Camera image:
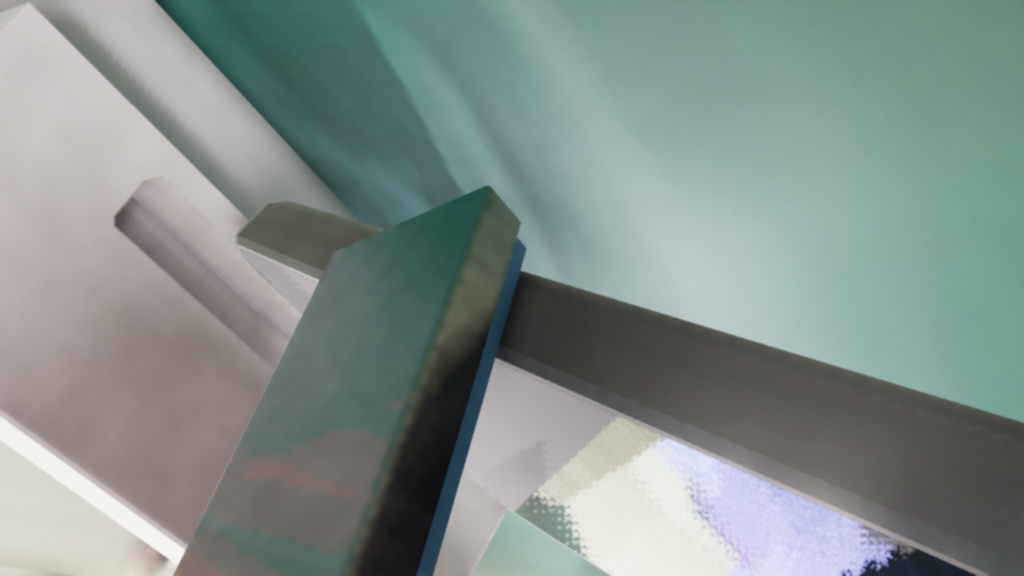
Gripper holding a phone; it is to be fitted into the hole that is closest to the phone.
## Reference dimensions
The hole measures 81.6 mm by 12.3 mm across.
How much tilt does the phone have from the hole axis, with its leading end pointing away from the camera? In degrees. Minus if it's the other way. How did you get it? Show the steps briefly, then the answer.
Leading end at [386, 359]
50 mm back along its center line: [533, 436]
If it were straight, that would be at [590, 386]
The difference has a component of 43.2 px closer to the camera
At about 4.59 px/mm, that's 43.2 / 4.59 = 9.4 mm
Its rear end leans asin(9.4 / 50) = 11° that way, so its leading end points farther from the camera
So: 11
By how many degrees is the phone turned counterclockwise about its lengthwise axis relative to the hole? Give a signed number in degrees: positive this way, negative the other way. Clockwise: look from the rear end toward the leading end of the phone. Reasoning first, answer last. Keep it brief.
Across its leading end, its midline runs from [368, 380] to [404, 339]
Matched to the hole, that would run from [369, 380] to [404, 338]
So it's rolled about 1° clockwise
So: -1
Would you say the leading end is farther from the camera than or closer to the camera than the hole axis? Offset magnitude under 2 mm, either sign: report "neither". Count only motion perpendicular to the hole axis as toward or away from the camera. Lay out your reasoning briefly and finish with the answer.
Leading end at [386, 359], hole at [289, 341]
Gap along the axis ≈ 17.5 mm
Pushed straight in, it lands at [331, 352]
Its miss has a component of 42.4 px farther from the camera
Scale that way ≈ 4.39 px/mm
Offset = 42.4 / 4.39 = 9.7 mm
So: farther
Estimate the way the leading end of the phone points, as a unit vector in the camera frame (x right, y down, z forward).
[-0.52, -0.17, 0.84]
